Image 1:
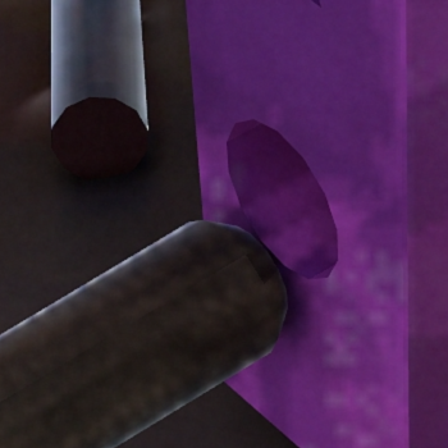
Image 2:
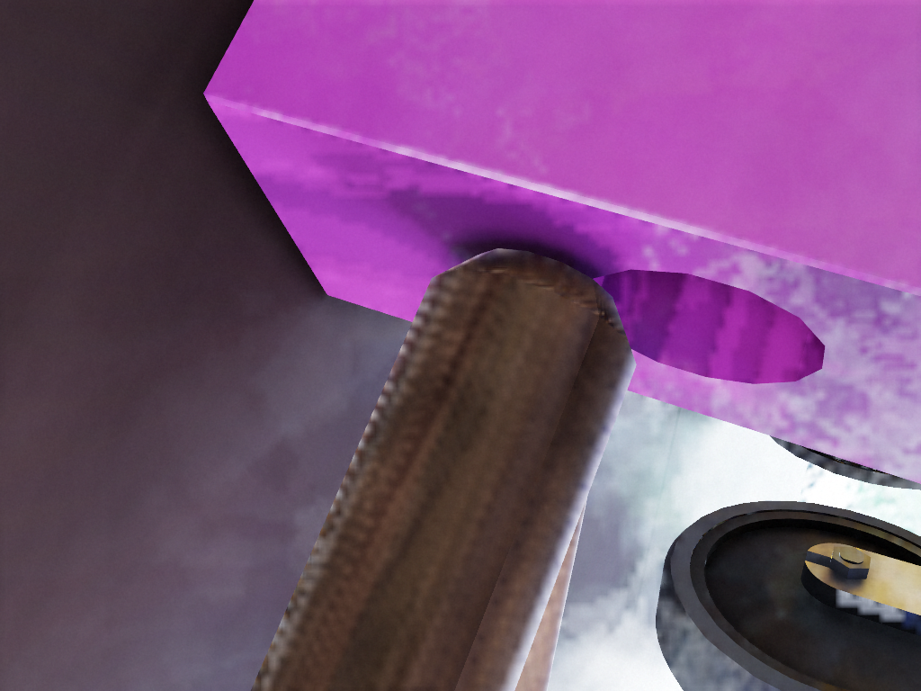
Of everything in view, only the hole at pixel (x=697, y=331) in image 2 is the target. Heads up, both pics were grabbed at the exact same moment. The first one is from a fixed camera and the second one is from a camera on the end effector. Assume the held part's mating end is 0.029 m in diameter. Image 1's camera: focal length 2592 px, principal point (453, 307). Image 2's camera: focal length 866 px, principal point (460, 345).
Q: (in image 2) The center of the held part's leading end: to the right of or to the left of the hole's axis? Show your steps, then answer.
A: Leading end at (545, 288), hole at (697, 331)
Gap along the axis ≈ 2.8 mm
Pushed straight in, it lands at (552, 270)
Its miss has a component of 157.1 px left
Scale that way ≈ 7.55 px/mm
Offset = 157.1 / 7.55 = 20.8 mm
Answer: Left
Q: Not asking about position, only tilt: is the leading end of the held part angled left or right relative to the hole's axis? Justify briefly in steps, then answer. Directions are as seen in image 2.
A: Leading end at (545, 288)
30 mm back along its center line: (460, 499)
If it were straight, that would be at (466, 501)
The difference has a component of 7.0 px left
At about 8.12 px/mm, that's 7.0 / 8.12 = 0.9 mm
Its back end leans asin(0.9 / 30) = 2° that way, so its leading end points right
Answer: Right
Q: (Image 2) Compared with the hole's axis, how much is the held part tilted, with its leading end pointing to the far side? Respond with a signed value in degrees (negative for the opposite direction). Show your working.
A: Leading end at (545, 288)
30 mm back along its center line: (460, 499)
If it were straight, that would be at (466, 501)
The difference has a component of 0.2 px to the far side
At about 1.35 px/mm, that's 0.2 / 1.35 = 0.1 mm
Its back end leans asin(0.1 / 30) = 0° that way
Answer: 0
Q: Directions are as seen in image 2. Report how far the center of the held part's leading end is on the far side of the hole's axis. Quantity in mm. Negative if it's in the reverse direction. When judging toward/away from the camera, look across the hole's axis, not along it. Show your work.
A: Image 2: leading end at (545, 288), hole at (697, 331)
Image 1: leading end at (254, 272), hole at (281, 200)
Let g be the gap along the axis, d the offset away from image 2's camera, and s the offset to the right in image 2
s ≈ -20.8 mm
In image 2 it looks 0.0 mm out along the axis: 0.92 g + 0.38 d + 0.04 s = 0.0
In image 1 it looks 9.4 mm across the axis (down is positive): 0.78 d - 0.63 s = 9.4
Solving: g = 2.9 mm, d = -4.7 mm
Answer: -4.7
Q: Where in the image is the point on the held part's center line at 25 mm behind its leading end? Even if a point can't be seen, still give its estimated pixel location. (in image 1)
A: (149, 335)
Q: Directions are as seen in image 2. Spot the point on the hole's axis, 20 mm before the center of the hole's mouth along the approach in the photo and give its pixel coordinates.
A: (654, 469)
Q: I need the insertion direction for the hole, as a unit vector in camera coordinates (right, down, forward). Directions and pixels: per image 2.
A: [0.35, -0.89, 0.29]
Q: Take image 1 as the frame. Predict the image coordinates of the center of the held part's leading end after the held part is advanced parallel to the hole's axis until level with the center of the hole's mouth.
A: (266, 265)
